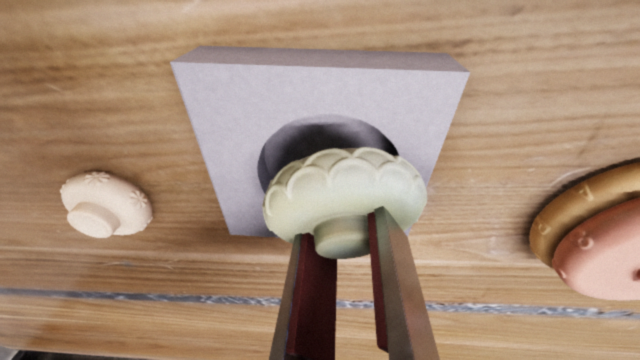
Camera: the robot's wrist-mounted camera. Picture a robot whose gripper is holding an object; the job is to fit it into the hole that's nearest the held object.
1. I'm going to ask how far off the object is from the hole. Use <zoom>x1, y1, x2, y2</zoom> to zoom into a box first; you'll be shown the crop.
<zoom>170, 20, 490, 340</zoom>
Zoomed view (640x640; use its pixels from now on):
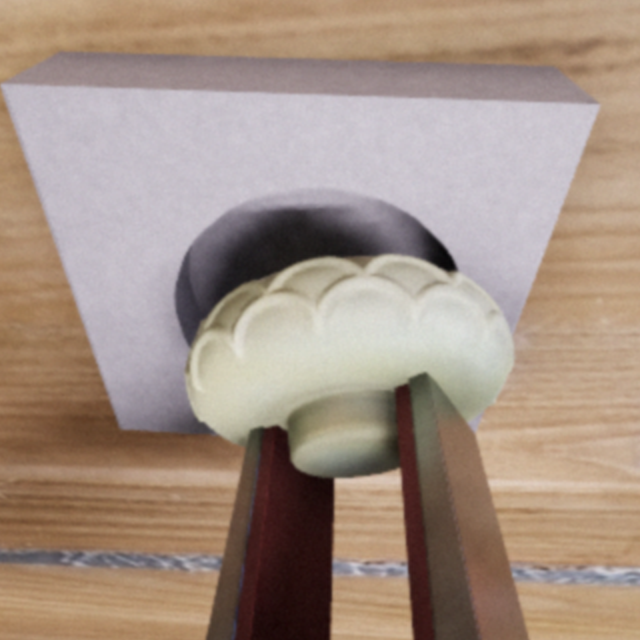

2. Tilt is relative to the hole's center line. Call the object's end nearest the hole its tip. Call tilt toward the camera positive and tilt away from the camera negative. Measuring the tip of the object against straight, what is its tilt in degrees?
+17°

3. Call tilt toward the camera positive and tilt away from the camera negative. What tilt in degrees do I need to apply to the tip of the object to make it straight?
-17°

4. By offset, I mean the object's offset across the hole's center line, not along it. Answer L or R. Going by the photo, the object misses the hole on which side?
R

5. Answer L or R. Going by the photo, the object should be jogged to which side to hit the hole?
L

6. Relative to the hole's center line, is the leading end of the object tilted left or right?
Left

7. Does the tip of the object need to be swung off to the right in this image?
Yes.

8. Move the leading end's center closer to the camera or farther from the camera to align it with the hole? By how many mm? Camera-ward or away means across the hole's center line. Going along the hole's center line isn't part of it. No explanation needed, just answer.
1.9 mm farther
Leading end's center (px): [342, 341]
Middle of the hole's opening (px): [317, 321]
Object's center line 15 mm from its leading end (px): [350, 403]
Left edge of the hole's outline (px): [176, 315]
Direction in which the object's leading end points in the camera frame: [-0.06, -0.83, 0.55]
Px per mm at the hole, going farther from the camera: 3.2
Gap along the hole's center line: 8.9 mm
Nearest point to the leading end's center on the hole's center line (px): [315, 346]
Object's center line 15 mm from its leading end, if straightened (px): [341, 392]
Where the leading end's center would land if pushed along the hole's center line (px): [342, 316]
